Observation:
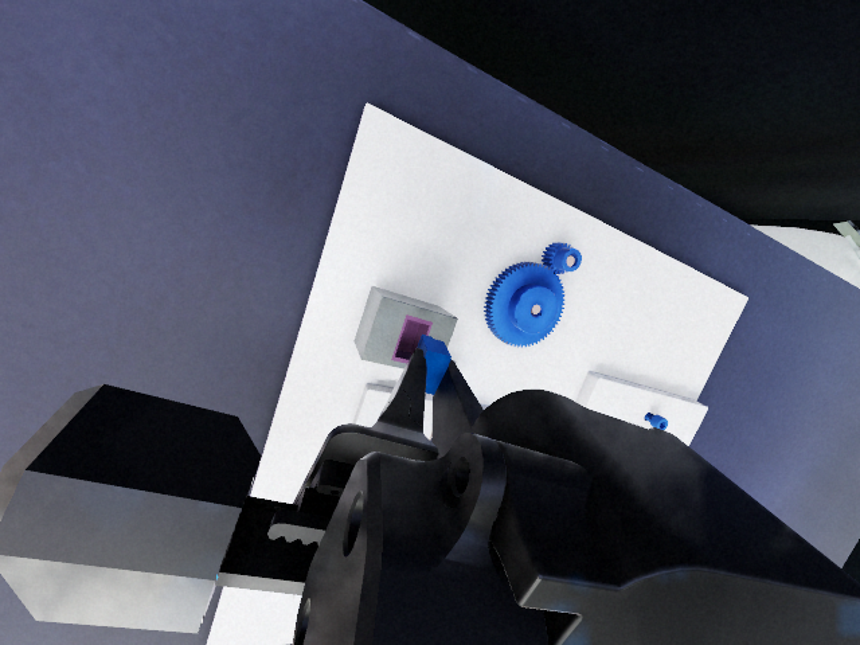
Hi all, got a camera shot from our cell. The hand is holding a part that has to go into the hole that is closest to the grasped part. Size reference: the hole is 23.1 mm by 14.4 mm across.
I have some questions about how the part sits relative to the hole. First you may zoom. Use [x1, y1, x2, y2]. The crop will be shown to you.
[350, 260, 490, 400]
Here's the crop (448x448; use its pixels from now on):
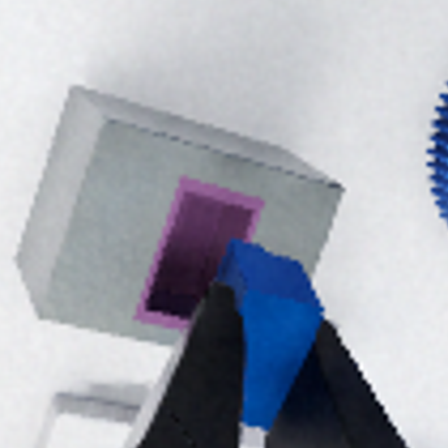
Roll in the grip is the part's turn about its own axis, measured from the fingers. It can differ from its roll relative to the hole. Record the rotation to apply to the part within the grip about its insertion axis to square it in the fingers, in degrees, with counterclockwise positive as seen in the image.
-5°
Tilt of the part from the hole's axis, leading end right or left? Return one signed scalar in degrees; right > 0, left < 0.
9
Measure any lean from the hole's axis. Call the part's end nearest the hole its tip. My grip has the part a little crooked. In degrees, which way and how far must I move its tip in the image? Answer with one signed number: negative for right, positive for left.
9°
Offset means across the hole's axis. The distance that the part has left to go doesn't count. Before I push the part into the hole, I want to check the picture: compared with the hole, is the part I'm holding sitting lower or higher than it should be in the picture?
higher
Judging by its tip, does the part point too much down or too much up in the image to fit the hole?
up
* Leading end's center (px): (236, 288)
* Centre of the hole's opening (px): (200, 259)
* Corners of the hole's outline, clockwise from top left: (184, 190), (256, 210), (215, 325), (143, 309)
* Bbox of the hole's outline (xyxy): [143, 190, 256, 325]
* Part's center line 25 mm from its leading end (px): (261, 361)
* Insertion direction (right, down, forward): [-0.32, -0.27, 0.91]
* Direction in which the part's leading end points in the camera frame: [-0.16, -0.35, 0.92]
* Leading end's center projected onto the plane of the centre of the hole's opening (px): (201, 249)
